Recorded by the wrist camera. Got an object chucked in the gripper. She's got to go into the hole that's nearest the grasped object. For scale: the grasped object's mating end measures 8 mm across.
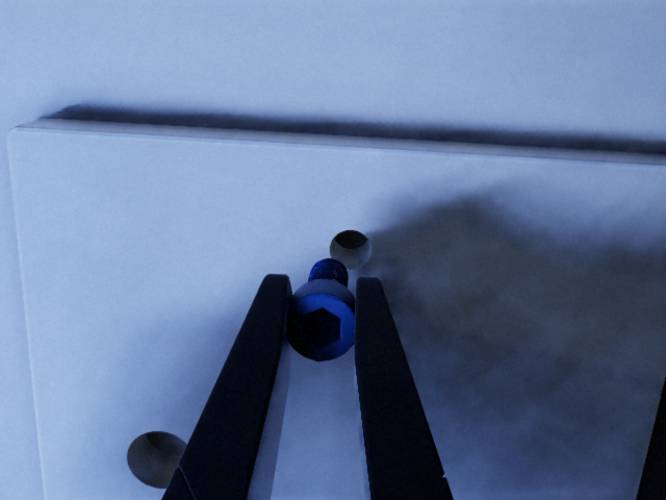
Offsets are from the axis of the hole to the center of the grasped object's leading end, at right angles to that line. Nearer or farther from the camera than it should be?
farther
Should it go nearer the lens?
Yes
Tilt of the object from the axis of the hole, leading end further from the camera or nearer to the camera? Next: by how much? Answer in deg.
Further, 2.8 degrees
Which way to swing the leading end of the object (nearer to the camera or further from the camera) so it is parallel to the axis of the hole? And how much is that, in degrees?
Nearer, 2.8 degrees
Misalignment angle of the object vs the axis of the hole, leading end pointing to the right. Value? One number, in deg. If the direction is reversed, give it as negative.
0.7
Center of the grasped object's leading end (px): (328, 275)
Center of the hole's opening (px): (350, 250)
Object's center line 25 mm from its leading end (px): (322, 320)
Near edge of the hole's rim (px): (352, 230)
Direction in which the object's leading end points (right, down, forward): [0.04, -0.28, 0.96]
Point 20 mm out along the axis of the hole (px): (349, 283)
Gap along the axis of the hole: 9 mm
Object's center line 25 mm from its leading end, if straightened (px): (323, 327)
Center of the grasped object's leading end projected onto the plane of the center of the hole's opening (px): (330, 262)
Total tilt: 2.8 degrees
